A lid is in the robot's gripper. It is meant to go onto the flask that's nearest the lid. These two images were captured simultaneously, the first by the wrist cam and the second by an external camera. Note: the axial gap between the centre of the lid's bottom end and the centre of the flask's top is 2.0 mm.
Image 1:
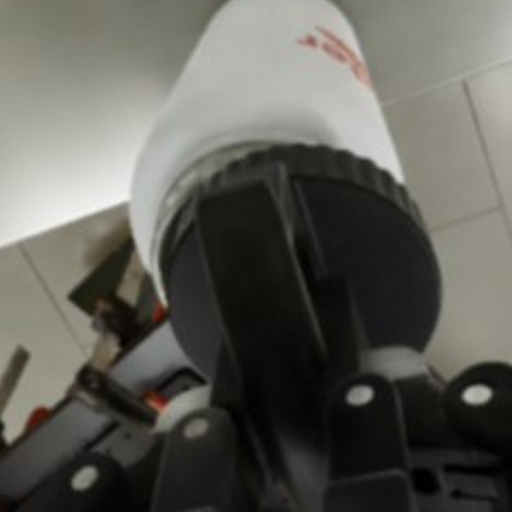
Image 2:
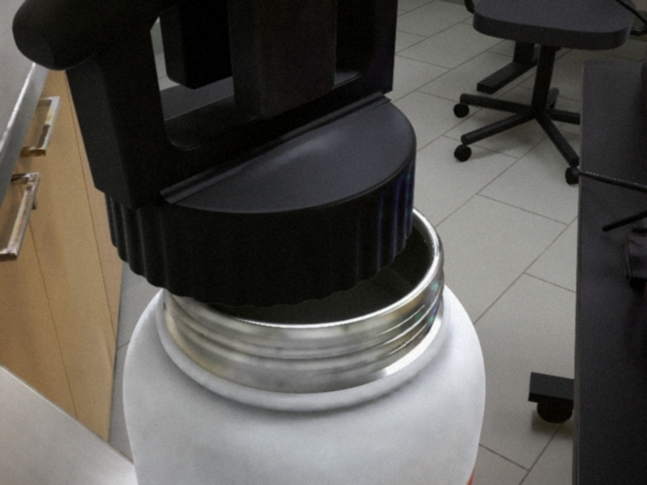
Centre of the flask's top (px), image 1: (262, 269)
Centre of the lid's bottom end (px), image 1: (302, 258)
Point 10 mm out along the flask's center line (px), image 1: (260, 288)
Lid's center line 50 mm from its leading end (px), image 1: (297, 378)
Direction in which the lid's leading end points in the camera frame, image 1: [0.05, -0.38, 0.92]
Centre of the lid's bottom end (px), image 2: (262, 216)
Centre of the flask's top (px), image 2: (303, 241)
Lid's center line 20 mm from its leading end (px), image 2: (260, 139)
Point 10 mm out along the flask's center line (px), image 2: (302, 202)
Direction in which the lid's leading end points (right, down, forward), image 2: [-0.02, 0.82, 0.57]
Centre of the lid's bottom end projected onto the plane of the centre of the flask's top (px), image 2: (262, 224)
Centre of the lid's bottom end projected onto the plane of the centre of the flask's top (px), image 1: (302, 255)
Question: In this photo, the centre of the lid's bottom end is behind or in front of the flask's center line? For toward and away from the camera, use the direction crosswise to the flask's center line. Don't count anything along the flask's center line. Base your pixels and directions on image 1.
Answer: In front
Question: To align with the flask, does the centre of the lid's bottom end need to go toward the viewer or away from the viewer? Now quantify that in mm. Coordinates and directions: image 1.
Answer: Away, 4.9 mm
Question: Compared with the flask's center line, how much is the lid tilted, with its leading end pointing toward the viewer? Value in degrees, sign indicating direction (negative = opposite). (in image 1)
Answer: 0
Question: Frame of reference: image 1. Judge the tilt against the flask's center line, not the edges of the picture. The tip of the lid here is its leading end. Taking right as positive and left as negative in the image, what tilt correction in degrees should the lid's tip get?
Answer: -2°
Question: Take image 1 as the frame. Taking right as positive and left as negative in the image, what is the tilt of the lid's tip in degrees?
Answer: 2°
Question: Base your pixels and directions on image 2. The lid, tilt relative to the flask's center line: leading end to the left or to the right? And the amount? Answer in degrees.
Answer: Left, 1°
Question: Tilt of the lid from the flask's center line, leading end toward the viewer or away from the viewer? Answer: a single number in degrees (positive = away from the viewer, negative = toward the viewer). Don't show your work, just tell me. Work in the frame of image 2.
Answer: 1
